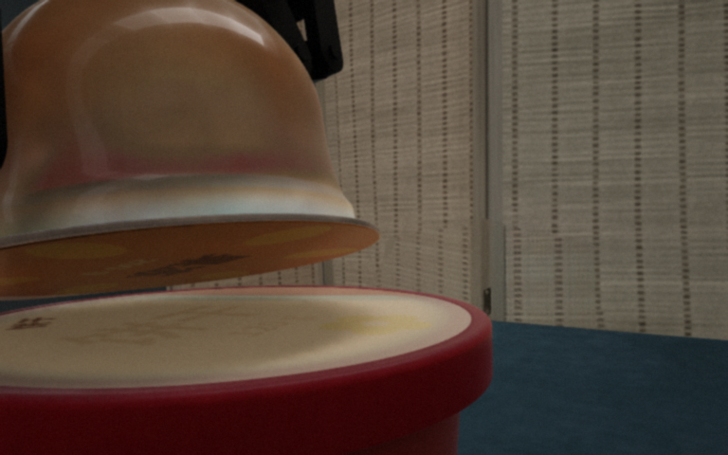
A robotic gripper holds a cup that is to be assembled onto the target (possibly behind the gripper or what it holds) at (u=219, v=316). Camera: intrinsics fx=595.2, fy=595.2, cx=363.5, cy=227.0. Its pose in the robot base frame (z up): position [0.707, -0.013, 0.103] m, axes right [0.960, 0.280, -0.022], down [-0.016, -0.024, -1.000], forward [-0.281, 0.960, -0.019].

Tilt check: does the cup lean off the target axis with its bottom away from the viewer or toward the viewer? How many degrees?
toward, 11.2°

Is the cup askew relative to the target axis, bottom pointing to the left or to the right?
right

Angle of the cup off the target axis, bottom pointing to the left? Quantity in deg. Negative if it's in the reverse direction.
-3.7

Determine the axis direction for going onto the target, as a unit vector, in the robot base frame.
[0.00, 0.00, -1.00]

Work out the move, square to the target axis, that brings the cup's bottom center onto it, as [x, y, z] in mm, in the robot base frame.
[9.2, 10.2, 0.0]

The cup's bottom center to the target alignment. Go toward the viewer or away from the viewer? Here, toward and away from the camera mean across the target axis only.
away

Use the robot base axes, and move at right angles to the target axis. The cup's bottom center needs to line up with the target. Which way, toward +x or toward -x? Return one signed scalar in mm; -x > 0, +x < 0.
-9.2

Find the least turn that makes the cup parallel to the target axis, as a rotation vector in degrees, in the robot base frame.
[7, 9, 0]

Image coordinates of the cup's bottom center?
x=154, y=270

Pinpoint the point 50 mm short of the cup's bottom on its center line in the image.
x=134, y=48

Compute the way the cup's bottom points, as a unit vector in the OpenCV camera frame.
[0.14, 0.98, -0.15]

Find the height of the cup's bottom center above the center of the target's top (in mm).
11.3 mm

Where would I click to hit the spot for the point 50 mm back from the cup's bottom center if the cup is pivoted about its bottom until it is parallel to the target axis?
x=147, y=32

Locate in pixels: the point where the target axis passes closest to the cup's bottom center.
x=217, y=266

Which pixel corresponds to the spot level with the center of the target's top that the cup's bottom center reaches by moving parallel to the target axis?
x=155, y=323
